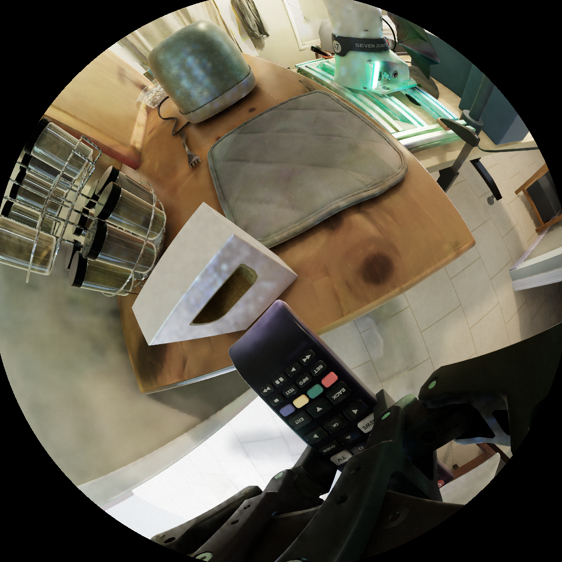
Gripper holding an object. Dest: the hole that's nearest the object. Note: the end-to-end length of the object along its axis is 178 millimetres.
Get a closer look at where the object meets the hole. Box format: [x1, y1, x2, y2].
[130, 190, 420, 480]
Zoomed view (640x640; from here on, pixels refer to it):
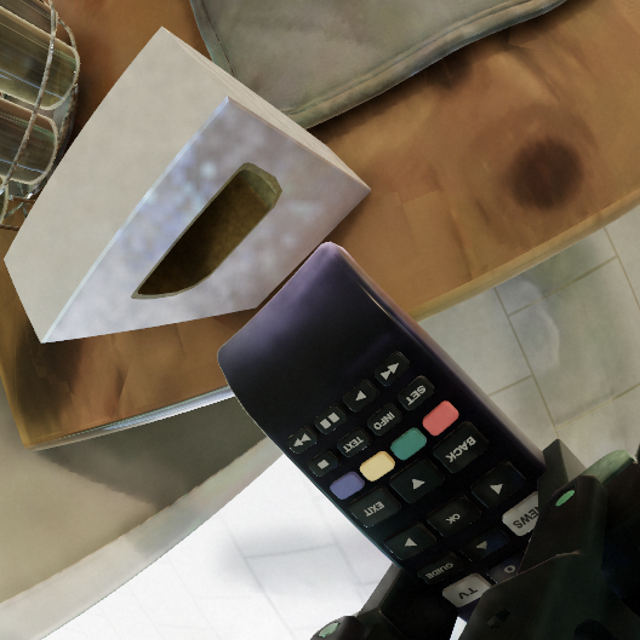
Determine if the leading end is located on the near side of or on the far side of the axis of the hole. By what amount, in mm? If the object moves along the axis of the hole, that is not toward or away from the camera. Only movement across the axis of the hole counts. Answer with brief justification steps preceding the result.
Leading end at [275, 296], hole at [213, 239]
Gap along the axis ≈ 22.1 mm
Pushed straight in, it lands at [225, 234]
Its miss has a component of 3.1 px to the far side
Scale that way ≈ 1.51 px/mm
Offset = 3.1 / 1.51 = 2.1 mm
=> 2.1 mm to the far side
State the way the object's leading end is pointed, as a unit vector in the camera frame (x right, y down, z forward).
[-0.66, -0.69, 0.30]
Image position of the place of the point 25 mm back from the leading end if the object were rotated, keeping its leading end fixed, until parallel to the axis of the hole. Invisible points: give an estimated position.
[341, 371]
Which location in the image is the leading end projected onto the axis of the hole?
[264, 303]
